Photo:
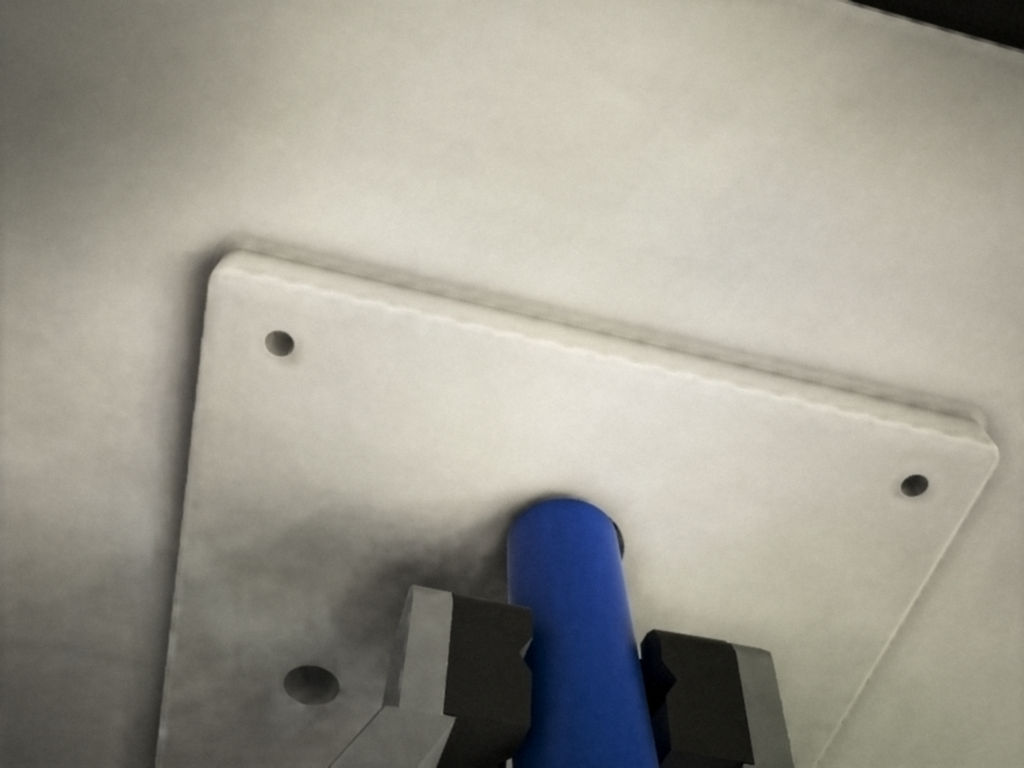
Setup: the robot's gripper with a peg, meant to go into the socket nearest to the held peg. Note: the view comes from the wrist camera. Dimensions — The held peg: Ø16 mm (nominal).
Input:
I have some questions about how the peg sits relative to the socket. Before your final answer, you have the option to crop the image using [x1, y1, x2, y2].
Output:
[340, 318, 790, 768]
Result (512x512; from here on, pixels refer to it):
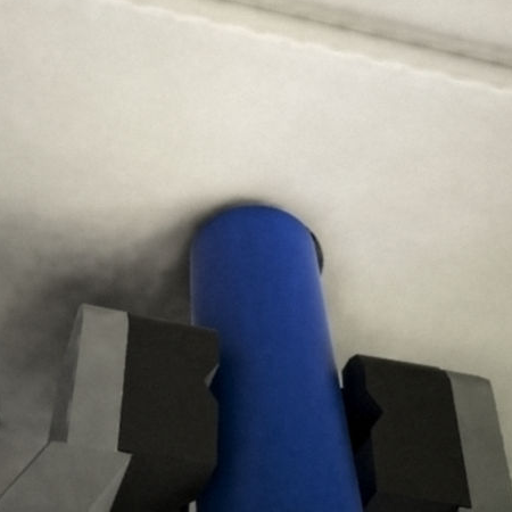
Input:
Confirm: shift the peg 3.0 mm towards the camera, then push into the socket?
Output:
Not yet. That move goes the wrong way. Move the peg 3.0 mm away from the camera. Then guide it straight in.
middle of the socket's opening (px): (256, 264)
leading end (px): (252, 254)
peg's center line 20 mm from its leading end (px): (263, 366)
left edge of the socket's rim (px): (190, 267)
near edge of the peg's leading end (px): (249, 203)
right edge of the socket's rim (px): (322, 260)
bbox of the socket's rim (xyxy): [190, 211, 321, 313]
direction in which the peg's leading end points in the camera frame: [-0.02, -0.49, 0.87]
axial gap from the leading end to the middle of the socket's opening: 1.6 mm
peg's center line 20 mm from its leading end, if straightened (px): (259, 366)
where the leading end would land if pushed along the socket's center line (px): (251, 246)
